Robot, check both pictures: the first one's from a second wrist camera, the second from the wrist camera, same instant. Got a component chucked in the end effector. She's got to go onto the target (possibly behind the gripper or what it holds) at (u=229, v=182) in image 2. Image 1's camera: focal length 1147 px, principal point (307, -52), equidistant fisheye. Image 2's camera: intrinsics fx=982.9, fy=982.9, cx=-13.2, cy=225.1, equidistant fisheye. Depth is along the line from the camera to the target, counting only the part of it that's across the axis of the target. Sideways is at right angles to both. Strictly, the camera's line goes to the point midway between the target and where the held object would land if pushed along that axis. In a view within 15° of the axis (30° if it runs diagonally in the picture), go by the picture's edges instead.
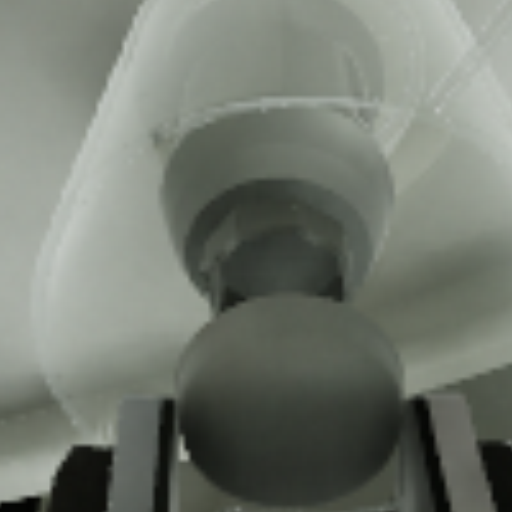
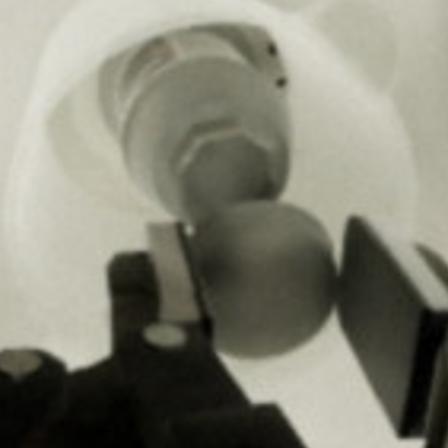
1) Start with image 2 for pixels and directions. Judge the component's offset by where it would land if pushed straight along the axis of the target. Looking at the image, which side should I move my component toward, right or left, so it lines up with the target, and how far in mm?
Right, 3 mm

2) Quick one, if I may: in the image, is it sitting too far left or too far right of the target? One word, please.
left

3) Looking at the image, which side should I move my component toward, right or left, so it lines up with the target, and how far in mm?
Right, 3 mm

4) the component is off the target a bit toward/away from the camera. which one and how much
away, 5 mm

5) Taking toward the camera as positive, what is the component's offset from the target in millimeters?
-5 mm

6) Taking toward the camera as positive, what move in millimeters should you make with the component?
5 mm

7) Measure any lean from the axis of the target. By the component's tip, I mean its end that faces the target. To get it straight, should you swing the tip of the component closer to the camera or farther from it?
farther

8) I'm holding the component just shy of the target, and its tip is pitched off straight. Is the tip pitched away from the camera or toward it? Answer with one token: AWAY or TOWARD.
TOWARD

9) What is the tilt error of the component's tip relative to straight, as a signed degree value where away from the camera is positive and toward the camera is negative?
-6.6°

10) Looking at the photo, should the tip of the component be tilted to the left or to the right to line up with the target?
To the left.
